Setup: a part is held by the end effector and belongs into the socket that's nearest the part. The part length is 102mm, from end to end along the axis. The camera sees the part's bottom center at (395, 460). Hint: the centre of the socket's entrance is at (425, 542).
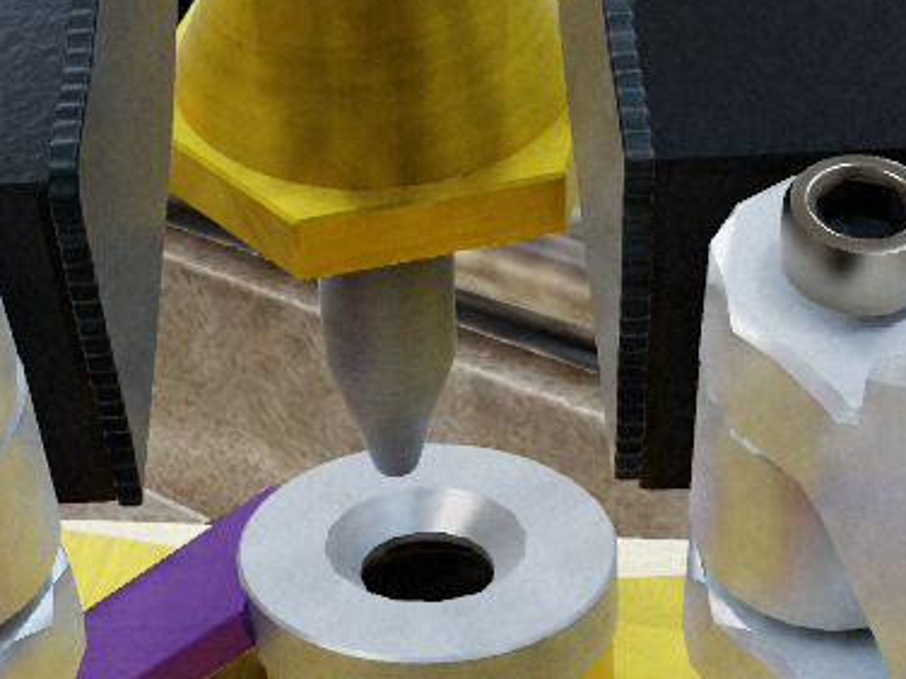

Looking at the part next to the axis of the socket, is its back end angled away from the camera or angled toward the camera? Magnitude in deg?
14.2° toward
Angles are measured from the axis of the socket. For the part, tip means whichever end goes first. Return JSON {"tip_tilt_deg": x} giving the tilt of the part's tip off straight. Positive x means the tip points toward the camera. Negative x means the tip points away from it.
{"tip_tilt_deg": -14.2}
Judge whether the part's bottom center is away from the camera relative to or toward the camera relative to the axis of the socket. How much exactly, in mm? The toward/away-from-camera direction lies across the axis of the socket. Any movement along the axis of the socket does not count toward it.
0 mm
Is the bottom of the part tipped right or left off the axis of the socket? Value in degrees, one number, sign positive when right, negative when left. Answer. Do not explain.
-0.4
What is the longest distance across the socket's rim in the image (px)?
185
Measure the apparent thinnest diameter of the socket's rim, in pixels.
105
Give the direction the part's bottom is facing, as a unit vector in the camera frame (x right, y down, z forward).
[0.08, 0.81, 0.57]
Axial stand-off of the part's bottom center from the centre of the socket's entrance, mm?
8 mm
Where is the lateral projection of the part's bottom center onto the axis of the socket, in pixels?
(420, 460)
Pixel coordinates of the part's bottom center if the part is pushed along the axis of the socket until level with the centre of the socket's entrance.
(400, 542)
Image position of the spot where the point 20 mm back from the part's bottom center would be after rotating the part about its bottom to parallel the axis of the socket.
(381, 229)
